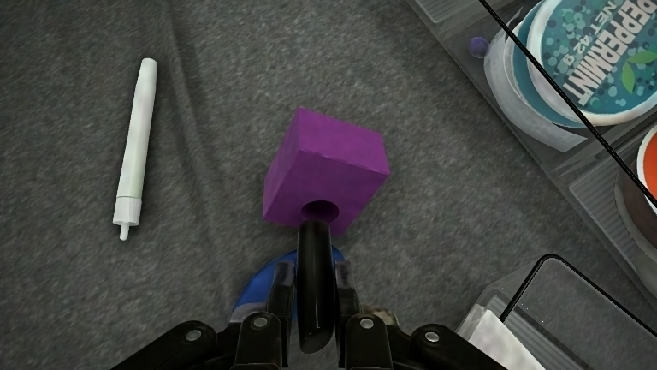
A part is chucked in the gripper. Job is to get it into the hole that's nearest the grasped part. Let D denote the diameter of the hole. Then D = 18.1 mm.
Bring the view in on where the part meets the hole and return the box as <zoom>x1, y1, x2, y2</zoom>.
<zoom>240, 160, 430, 350</zoom>
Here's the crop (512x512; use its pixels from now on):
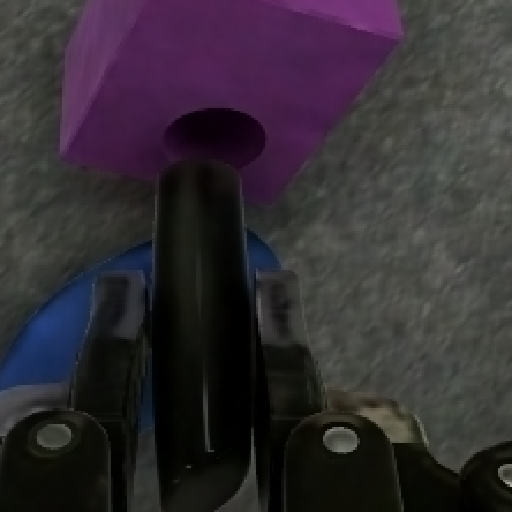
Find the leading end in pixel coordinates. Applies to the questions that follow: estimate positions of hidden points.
(198, 179)
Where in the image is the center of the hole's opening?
(213, 142)
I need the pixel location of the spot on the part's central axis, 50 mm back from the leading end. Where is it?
(202, 484)
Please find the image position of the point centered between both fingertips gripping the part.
(201, 328)
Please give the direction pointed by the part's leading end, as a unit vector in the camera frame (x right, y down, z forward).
[-0.03, -0.80, 0.60]
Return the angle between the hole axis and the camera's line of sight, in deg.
51°
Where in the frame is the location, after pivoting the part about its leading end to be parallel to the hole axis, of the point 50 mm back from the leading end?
(214, 472)
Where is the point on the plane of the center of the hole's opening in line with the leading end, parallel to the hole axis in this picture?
(197, 151)
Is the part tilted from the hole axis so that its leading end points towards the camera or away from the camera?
towards
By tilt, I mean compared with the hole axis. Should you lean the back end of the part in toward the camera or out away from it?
toward
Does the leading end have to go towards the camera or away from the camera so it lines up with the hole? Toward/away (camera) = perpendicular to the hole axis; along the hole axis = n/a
towards
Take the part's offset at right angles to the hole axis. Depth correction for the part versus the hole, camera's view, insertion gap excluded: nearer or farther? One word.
nearer
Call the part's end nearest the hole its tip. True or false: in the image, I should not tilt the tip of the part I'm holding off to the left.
False
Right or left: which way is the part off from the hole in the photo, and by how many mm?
Left, 3 mm
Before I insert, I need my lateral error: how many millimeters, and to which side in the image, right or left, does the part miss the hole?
3 mm, left
